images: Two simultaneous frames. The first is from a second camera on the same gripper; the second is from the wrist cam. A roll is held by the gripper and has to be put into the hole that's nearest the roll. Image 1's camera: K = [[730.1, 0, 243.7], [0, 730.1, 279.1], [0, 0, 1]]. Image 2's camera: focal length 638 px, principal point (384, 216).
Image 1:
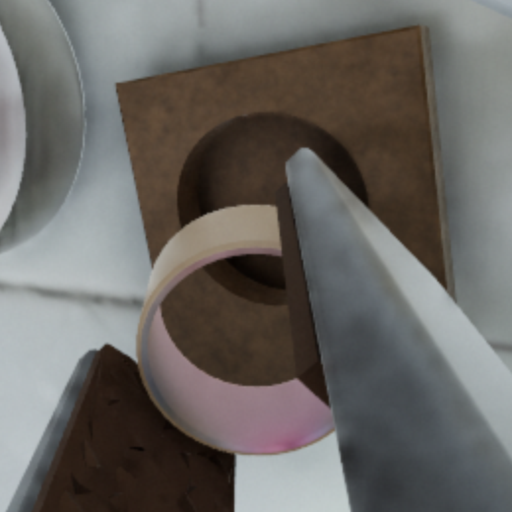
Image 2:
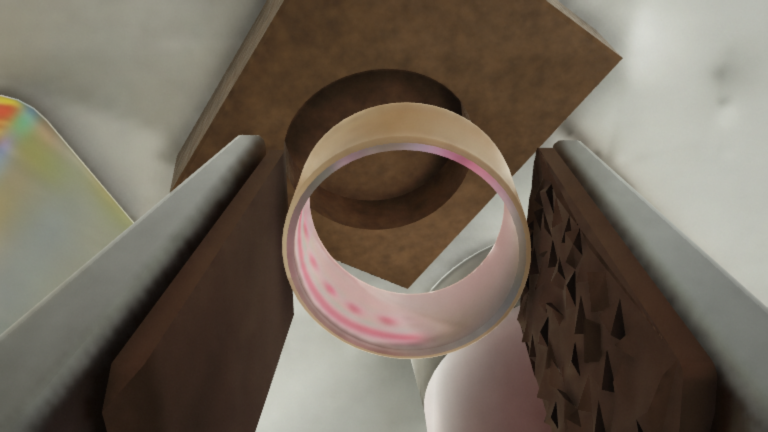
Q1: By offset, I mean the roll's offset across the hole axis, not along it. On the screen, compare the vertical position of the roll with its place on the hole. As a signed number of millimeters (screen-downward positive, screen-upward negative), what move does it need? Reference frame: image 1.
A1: -7.6 mm

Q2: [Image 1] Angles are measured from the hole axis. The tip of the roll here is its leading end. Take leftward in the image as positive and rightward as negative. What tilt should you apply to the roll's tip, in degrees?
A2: -19°

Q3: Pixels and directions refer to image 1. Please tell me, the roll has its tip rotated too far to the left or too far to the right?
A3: Too far to the left.

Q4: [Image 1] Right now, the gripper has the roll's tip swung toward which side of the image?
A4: Left

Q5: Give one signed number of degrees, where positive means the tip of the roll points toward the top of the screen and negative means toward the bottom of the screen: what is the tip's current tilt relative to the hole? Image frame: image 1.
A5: 4

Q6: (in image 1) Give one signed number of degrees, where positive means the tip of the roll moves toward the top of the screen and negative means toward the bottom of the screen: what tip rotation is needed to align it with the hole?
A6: -4

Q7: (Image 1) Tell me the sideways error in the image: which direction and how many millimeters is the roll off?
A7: Right, 7.8 mm
